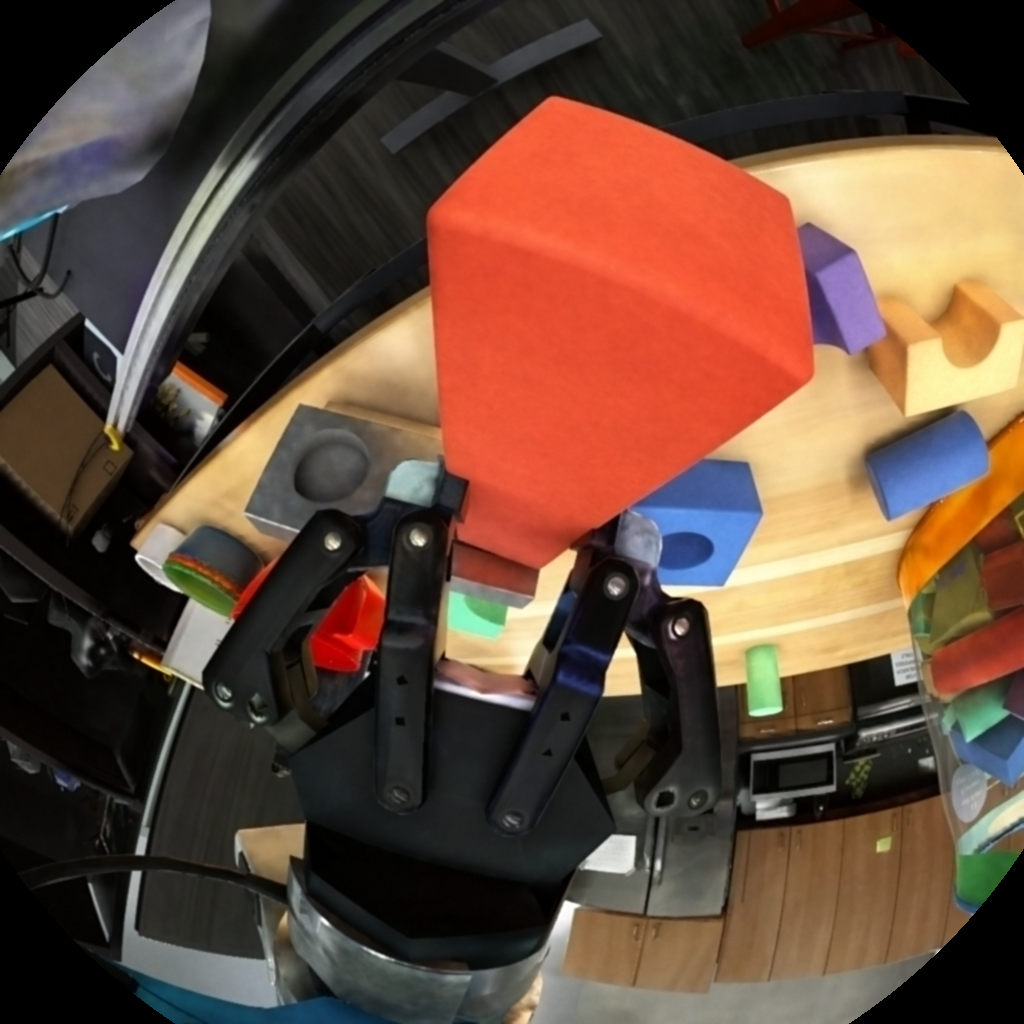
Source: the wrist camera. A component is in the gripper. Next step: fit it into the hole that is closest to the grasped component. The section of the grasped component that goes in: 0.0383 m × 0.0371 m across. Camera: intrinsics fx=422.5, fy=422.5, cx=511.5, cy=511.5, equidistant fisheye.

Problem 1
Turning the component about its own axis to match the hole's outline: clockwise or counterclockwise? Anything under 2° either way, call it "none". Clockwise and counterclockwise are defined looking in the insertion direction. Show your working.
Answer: Across its leading end, its midline runs from (473, 498) to (555, 528)
Matched to the hole, that would run from (471, 502) to (556, 524)
So it's rolled about 6° clockwise
So: counterclockwise

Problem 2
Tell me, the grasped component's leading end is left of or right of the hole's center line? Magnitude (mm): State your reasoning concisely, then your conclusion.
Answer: Leading end at (514, 513), hole at (466, 502)
Gap along the axis ≈ 5.2 mm
Pushed straight in, it lands at (511, 518)
Its miss has a component of 47.8 px right
Scale that way ≈ 2.31 px/mm
Offset = 47.8 / 2.31 = 20.7 mm
So: right, 20.7 mm

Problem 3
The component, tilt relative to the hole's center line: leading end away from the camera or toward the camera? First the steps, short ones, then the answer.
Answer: If it were straight, the component would be seen about 27° from end-on
It's seen about 15° from end-on
Its tail end leans 27 - 15 = 12° toward the camera, so its leading end points away from the camera
So: away

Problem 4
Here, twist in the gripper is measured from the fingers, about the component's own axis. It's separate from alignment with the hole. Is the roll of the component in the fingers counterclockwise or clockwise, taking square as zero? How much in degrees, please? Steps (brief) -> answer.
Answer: Across its leading end, its midline runs from (473, 498) to (555, 528)
Square in the fingers, that would run from (471, 502) to (556, 524)
So it's rolled about 6° clockwise
So: clockwise, 6°

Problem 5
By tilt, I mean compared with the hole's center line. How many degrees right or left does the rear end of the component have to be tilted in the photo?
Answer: 2° right.

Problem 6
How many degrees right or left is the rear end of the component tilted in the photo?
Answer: 2° left.

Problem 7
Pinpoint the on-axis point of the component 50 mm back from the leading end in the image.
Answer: (532, 475)

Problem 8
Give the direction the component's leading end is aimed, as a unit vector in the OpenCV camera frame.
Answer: [-0.11, 0.24, 0.97]

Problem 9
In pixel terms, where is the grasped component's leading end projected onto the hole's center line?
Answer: (468, 497)
